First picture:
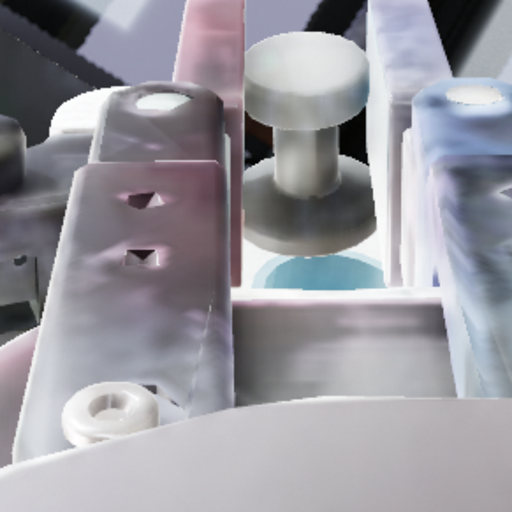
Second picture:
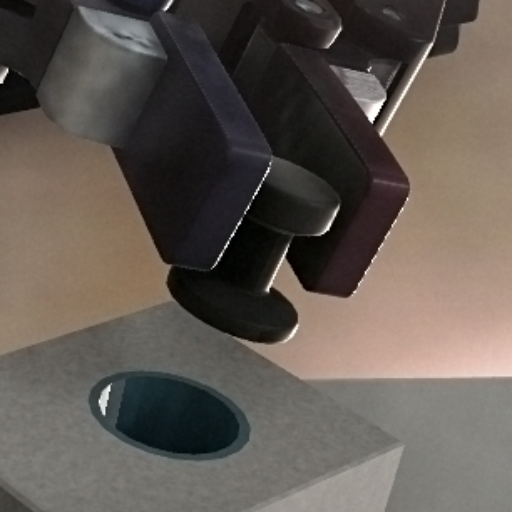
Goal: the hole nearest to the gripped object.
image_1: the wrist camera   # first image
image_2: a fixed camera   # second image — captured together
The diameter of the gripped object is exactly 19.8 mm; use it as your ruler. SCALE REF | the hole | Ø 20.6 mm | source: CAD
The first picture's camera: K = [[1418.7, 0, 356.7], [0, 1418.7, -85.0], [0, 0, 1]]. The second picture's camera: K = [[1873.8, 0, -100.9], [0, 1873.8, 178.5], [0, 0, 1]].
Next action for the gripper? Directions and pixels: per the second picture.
Tilt the gripped object's tail end 10° left and 6° to the near side, pivoting on its leading end. Move the gripped object 4.6 mm left and 6.4 mm to the near side. Then push it straight in.
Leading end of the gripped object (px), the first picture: (308, 212)
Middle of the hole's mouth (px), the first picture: (339, 302)
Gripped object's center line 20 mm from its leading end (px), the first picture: (304, 74)
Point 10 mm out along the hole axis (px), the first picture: (353, 240)
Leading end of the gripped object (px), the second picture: (227, 309)
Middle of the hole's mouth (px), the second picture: (169, 414)
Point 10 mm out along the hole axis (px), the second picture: (183, 355)
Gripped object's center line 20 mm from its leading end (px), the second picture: (283, 189)
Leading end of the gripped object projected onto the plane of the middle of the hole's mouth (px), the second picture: (205, 401)
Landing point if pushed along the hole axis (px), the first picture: (287, 312)
